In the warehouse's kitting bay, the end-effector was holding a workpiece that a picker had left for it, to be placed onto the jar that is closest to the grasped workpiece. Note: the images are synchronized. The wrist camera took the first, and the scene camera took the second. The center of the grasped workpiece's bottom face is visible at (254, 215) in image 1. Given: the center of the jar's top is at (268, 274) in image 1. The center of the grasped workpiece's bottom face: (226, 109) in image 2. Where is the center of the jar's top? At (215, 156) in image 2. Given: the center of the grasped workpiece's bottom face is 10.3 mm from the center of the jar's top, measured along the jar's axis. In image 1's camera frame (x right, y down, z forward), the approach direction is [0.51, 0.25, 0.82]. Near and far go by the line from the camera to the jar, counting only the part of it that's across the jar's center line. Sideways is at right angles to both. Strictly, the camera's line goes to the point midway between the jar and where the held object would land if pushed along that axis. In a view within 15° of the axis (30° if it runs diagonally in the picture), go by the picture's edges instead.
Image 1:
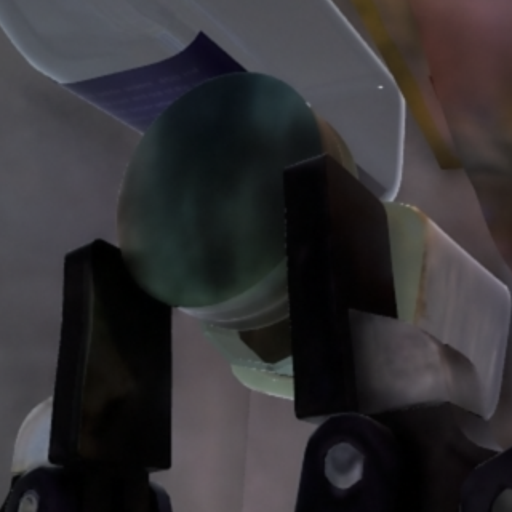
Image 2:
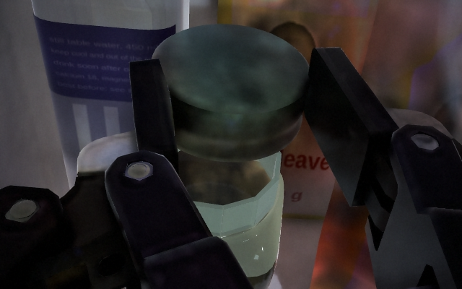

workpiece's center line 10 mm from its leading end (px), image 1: (225, 196)
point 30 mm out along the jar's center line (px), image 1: (174, 235)
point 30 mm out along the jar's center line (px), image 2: (221, 72)
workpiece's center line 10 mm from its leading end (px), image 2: (229, 80)
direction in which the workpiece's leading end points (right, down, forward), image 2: [-0.09, 0.75, 0.65]
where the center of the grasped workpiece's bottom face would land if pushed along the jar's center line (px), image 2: (224, 135)
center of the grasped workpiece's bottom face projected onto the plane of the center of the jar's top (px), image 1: (281, 230)
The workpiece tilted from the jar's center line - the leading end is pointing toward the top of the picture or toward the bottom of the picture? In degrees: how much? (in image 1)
3 deg down
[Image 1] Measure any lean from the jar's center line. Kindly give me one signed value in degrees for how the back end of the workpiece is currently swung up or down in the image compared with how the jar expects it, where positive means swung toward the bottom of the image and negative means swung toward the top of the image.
-3°
